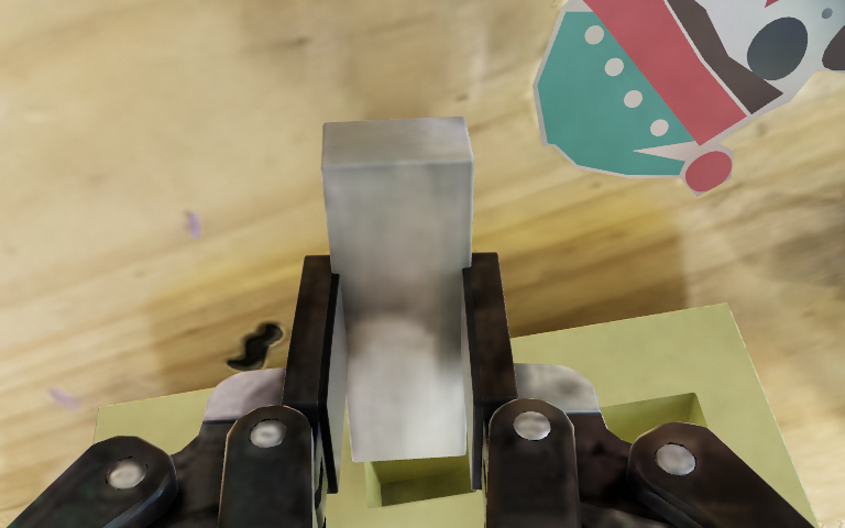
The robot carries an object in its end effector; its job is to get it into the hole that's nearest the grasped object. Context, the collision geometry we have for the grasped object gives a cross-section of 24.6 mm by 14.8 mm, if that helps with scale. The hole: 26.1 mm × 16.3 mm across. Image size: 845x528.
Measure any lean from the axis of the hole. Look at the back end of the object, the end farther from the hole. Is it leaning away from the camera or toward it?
Away
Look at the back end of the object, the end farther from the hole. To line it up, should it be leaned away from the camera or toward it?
Toward it
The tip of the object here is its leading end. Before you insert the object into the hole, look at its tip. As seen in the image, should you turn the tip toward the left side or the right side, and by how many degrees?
The right side, 10 degrees
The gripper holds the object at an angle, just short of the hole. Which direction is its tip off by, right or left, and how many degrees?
Left, 10 degrees
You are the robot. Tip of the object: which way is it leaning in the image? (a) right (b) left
b
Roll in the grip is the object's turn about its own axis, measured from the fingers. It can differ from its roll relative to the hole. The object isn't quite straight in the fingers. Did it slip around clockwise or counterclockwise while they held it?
It slipped around counterclockwise, 3 degrees.
